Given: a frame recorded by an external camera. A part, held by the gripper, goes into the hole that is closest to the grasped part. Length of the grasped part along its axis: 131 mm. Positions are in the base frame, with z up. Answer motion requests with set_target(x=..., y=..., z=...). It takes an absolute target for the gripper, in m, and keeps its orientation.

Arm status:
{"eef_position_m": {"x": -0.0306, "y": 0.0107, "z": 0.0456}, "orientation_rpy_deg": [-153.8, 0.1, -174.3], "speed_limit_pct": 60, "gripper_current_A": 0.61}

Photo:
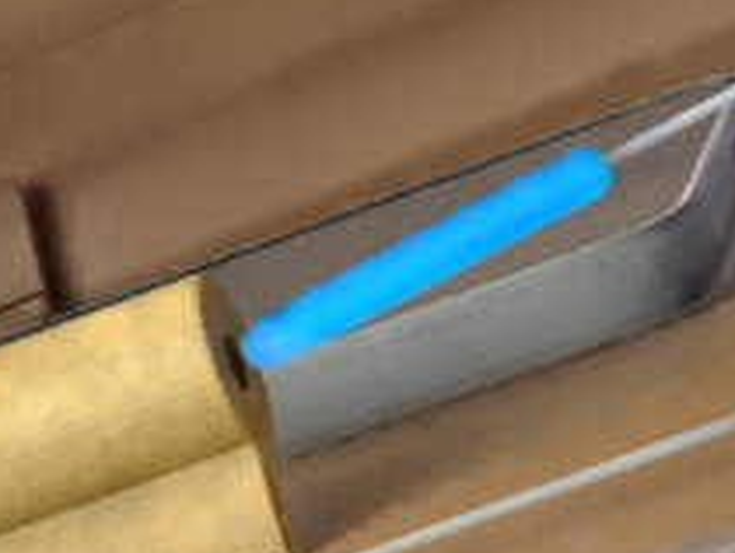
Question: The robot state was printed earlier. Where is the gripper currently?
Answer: {"x": -0.0306, "y": 0.0107, "z": 0.0456}

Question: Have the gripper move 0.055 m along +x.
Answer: set_target(x=0.0244, y=0.0107, z=0.0456)
